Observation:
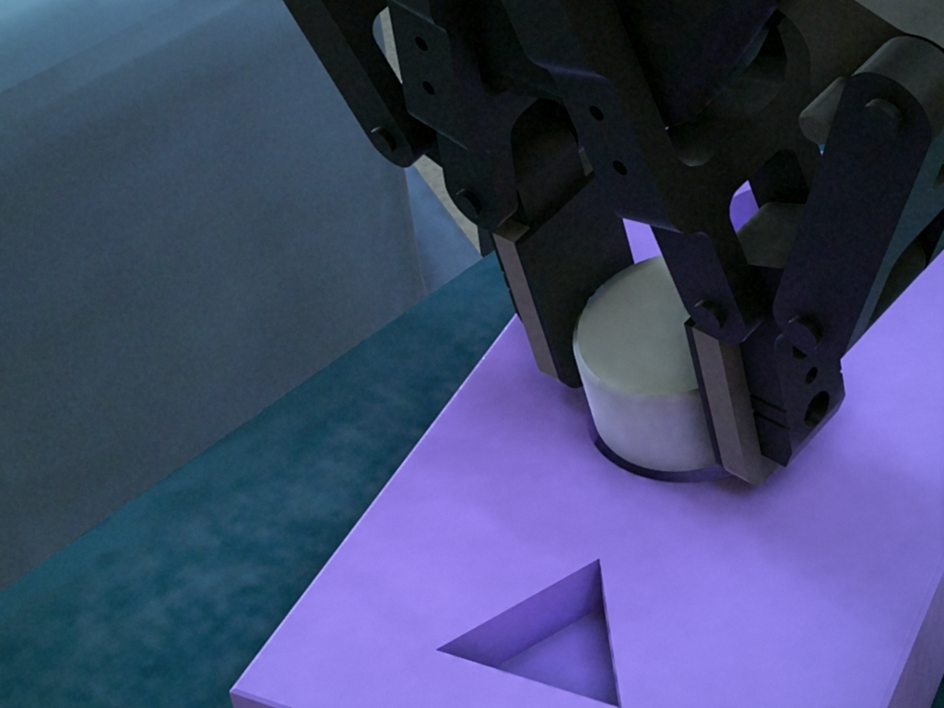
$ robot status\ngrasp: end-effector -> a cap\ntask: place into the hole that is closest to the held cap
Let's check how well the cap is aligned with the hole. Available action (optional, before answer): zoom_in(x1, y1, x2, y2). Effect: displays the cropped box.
zoom_in(510, 160, 940, 590)
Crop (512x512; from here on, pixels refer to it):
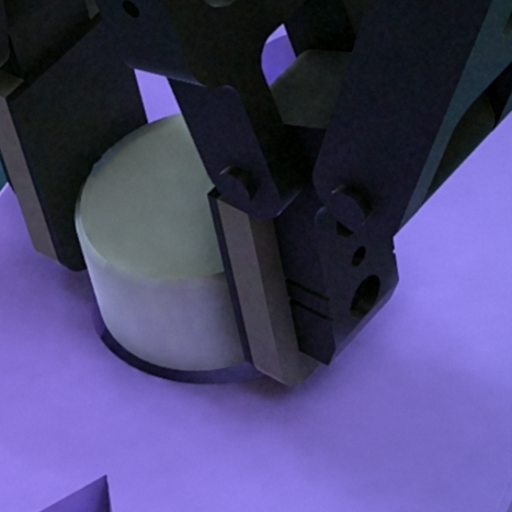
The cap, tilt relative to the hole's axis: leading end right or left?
right
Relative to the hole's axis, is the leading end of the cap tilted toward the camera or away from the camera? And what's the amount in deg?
away, 8°
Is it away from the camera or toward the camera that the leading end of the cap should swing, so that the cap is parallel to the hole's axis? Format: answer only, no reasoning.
toward
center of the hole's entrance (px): (213, 298)
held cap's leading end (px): (211, 278)
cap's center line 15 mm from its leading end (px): (195, 207)
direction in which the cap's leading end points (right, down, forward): [0.24, 0.67, 0.70]
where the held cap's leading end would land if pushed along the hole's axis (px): (212, 297)
